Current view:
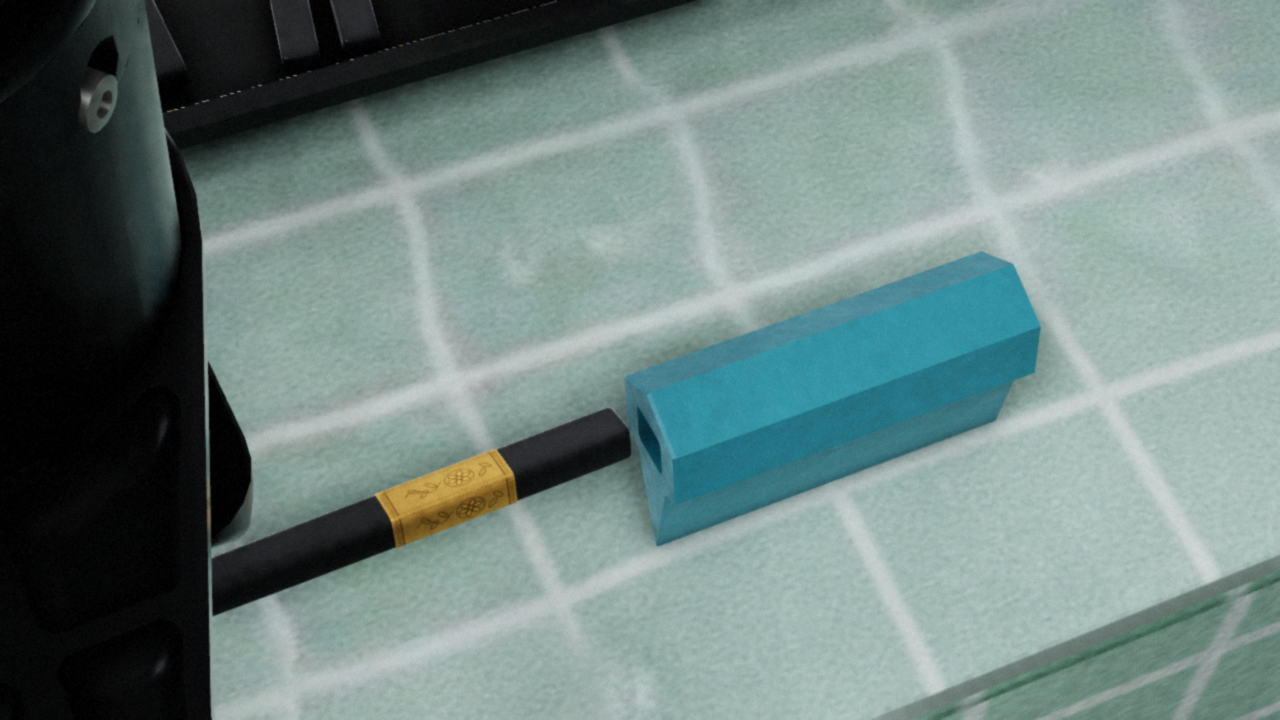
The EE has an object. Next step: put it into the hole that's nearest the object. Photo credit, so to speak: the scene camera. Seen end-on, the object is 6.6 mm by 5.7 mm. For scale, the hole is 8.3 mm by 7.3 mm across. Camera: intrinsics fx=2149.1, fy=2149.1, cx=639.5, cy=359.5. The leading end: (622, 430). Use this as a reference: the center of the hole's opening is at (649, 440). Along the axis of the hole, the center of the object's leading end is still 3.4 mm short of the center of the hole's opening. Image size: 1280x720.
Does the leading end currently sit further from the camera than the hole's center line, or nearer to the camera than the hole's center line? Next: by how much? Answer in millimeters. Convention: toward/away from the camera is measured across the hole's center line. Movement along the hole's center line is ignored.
Nearer, 1 mm

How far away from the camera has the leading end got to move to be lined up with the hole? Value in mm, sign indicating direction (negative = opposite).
1

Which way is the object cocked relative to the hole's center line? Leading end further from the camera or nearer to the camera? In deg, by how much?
Further, 5 degrees

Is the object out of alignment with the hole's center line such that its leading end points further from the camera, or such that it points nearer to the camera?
Further

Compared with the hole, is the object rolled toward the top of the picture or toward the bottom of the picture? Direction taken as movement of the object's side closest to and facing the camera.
Up
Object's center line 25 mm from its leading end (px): (459, 493)
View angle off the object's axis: 72 degrees
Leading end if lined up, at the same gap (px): (627, 448)
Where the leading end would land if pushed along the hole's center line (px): (644, 423)
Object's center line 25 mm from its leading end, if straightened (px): (455, 490)
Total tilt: 5 degrees
